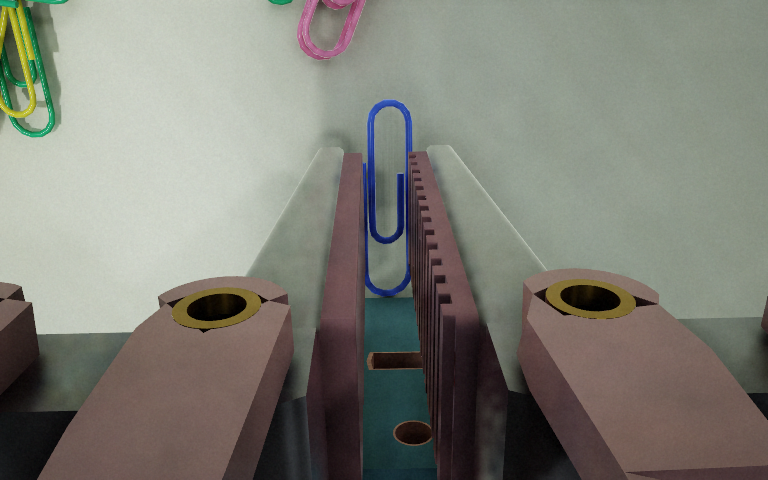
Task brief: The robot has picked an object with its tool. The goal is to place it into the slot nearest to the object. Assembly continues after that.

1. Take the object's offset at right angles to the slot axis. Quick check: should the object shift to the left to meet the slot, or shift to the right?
It should shift to the right.
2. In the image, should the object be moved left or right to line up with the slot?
Right
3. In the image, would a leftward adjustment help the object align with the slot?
No
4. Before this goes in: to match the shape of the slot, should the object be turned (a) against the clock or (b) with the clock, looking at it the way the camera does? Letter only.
b
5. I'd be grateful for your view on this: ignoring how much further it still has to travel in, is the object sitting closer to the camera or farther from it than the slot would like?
farther
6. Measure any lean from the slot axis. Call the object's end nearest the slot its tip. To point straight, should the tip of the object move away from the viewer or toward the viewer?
away
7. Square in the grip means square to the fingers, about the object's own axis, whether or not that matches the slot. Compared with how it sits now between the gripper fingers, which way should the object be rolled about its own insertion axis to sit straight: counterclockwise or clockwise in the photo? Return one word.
clockwise
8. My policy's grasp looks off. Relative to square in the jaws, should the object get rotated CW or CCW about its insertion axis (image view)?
CW
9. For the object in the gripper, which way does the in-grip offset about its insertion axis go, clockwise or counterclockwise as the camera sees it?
counterclockwise
